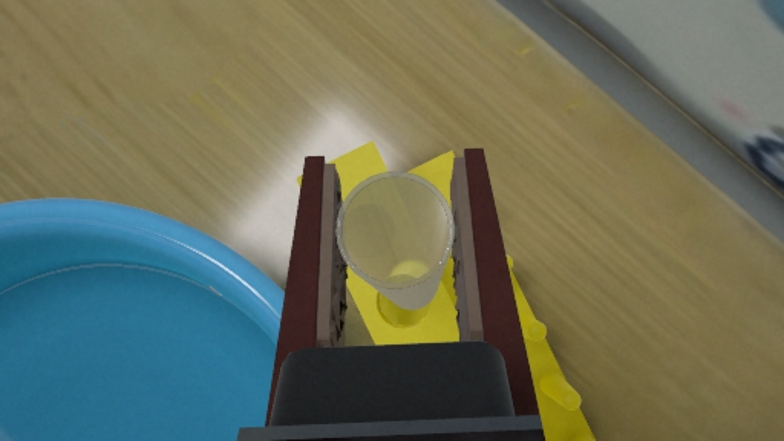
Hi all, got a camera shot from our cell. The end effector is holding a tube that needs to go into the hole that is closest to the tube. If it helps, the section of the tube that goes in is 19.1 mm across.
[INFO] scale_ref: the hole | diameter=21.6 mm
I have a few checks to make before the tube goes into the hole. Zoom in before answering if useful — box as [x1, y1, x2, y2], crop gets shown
[310, 180, 480, 350]
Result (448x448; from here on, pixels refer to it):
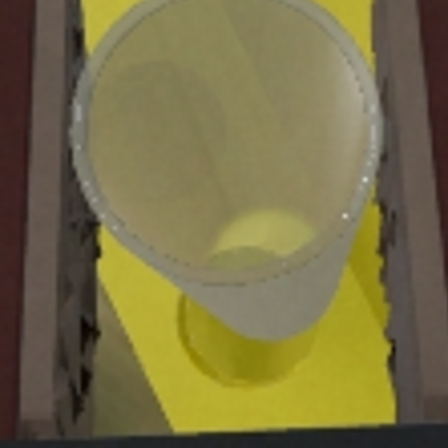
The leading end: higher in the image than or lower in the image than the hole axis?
higher
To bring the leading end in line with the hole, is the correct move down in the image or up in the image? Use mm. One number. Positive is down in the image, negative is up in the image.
+7
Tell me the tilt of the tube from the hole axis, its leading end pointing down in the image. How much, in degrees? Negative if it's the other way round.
+2
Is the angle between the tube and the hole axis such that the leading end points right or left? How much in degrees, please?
1° left
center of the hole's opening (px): (247, 318)
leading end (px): (271, 274)
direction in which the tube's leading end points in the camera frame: [0.04, 0.12, 0.99]
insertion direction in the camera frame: [0.05, 0.07, 1.00]
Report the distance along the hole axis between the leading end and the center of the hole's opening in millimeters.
Hard to tell when looking along the axis: probably 10 to 48 mm. A look from the side would settle it.
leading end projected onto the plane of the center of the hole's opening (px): (273, 274)
